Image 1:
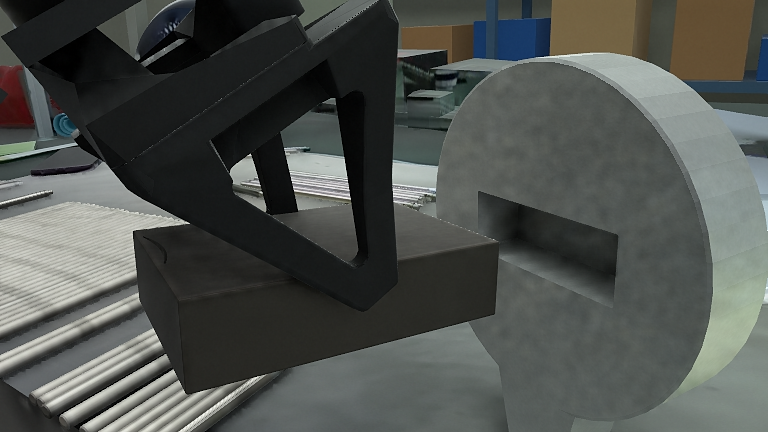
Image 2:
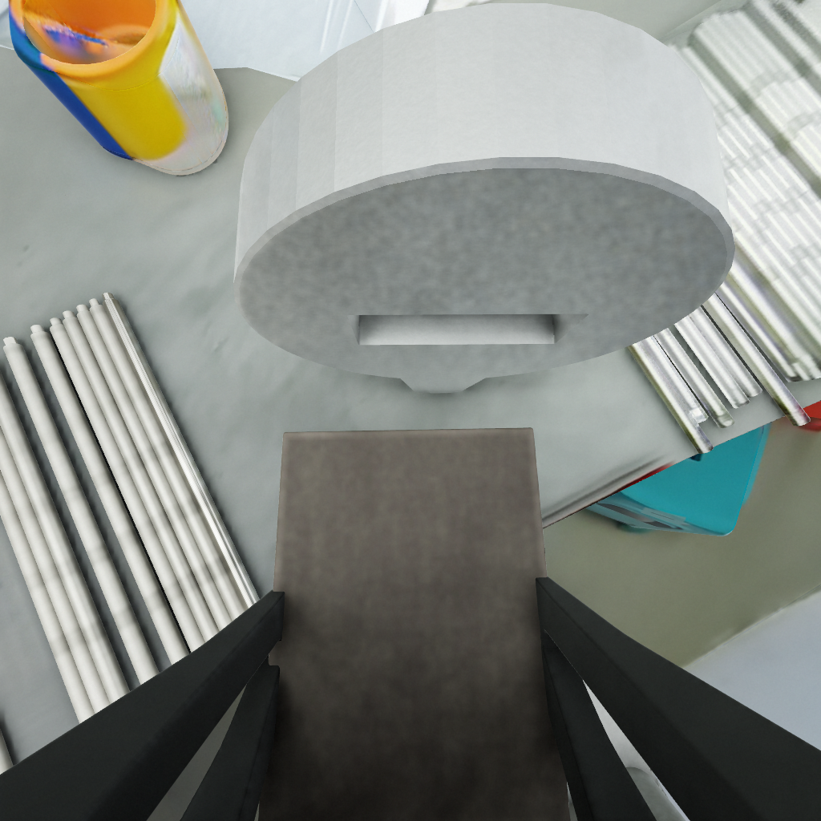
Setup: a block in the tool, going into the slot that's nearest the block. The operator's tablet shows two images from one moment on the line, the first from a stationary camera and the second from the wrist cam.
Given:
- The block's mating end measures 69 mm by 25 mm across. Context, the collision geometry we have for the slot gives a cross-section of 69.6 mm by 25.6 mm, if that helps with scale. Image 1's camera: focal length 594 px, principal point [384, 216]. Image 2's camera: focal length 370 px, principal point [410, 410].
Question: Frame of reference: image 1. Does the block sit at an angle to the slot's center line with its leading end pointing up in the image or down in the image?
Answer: Down

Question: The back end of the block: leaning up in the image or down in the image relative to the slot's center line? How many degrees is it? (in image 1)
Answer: Up, 4 degrees

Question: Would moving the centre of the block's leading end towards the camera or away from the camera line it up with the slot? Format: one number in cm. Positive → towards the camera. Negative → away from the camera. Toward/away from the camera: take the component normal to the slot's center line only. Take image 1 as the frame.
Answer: 1.6

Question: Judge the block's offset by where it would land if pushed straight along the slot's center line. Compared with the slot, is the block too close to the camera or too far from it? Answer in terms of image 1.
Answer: Too far

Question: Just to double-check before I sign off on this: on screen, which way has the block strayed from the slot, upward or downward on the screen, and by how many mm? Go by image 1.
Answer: Upward, 7 mm

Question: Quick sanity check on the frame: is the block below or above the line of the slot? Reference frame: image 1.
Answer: Above

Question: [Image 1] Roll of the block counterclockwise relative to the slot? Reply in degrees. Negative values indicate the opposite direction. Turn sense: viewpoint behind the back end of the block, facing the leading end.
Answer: 1

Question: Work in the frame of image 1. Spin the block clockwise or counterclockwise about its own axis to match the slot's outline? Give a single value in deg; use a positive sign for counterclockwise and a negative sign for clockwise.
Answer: -1

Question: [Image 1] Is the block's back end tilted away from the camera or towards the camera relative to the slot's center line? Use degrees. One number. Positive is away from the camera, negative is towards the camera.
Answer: -2

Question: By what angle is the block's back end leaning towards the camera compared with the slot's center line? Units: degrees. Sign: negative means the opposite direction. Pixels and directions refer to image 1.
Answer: 2

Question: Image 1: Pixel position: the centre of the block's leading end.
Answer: [435, 250]

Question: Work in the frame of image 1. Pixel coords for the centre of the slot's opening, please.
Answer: [537, 242]

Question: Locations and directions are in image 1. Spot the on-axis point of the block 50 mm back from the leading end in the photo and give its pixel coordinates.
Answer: [309, 272]

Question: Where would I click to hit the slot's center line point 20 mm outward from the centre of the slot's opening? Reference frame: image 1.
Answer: [495, 254]

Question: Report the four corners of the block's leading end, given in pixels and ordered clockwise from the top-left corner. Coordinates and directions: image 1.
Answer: [387, 198], [500, 241], [496, 315], [387, 256]

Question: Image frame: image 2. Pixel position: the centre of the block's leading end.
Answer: [408, 436]

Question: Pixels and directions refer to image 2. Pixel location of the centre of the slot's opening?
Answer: [462, 331]

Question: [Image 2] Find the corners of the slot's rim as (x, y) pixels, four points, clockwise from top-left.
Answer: [346, 315], [589, 313], [554, 343], [358, 344]

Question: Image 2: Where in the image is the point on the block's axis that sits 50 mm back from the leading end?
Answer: [411, 616]

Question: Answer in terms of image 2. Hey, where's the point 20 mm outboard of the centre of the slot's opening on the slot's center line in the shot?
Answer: [464, 392]

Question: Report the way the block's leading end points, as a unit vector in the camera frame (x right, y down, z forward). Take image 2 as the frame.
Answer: [-0.02, -0.97, 0.23]

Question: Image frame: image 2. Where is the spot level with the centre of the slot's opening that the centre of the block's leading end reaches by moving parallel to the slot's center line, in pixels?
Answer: [407, 331]

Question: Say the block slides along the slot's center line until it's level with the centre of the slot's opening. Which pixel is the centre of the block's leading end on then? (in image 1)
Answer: [506, 231]
